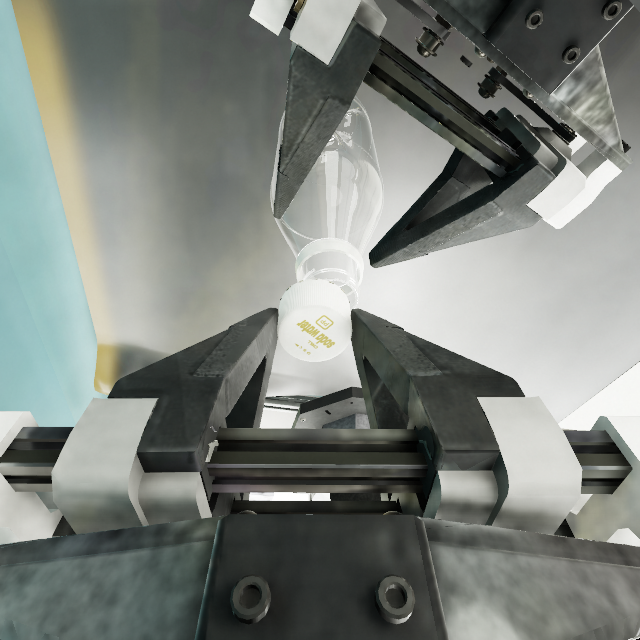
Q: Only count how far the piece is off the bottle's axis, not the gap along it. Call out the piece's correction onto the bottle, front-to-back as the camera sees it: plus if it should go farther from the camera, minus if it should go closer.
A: -2.6 mm
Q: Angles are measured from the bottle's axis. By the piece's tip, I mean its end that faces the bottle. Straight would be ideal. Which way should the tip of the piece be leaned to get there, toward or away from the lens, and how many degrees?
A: Toward the lens, 10°
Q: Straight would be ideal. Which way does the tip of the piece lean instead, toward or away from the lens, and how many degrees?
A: Away from the lens, 10°
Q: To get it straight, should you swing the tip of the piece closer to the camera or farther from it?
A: closer
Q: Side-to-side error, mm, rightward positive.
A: -6.8 mm
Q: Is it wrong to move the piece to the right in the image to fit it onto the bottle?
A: No
